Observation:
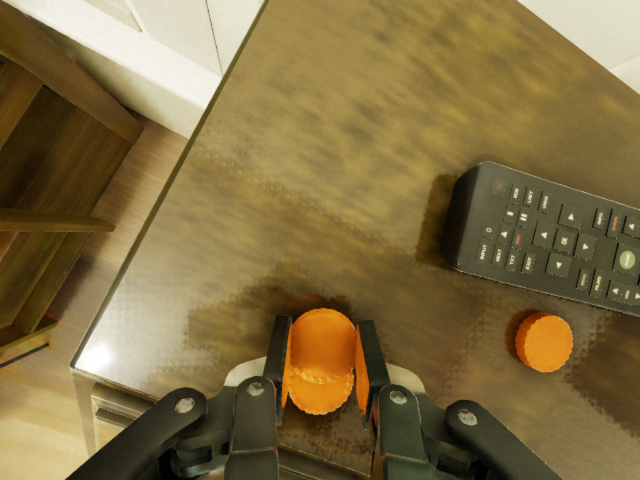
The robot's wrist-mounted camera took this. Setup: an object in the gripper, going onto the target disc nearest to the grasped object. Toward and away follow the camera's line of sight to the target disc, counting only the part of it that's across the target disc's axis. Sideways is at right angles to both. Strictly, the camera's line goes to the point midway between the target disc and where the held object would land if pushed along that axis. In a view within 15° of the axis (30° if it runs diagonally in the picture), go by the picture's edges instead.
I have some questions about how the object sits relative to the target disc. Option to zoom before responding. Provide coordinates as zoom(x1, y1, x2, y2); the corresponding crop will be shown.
zoom(180, 170, 420, 410)
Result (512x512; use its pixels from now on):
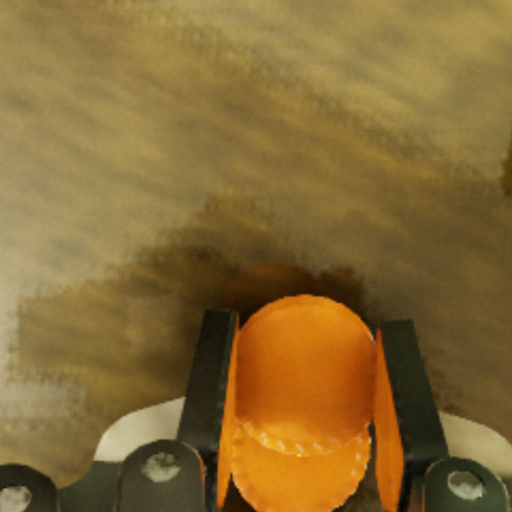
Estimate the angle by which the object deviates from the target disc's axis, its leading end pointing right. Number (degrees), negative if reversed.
11
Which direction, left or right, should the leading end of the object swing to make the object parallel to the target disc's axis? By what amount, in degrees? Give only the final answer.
11 deg left
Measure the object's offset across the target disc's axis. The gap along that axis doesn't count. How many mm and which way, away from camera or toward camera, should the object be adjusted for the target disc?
20 mm away from the camera.
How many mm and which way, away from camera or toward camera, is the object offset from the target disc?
20 mm toward the camera.
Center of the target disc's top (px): (301, 452)
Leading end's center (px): (304, 367)
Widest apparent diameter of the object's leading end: 150 px
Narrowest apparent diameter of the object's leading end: 144 px
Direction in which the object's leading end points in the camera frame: [0.00, -0.09, 1.00]
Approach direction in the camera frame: [-0.19, -0.03, 0.98]
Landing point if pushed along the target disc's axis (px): (299, 357)
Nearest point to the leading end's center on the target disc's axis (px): (307, 466)
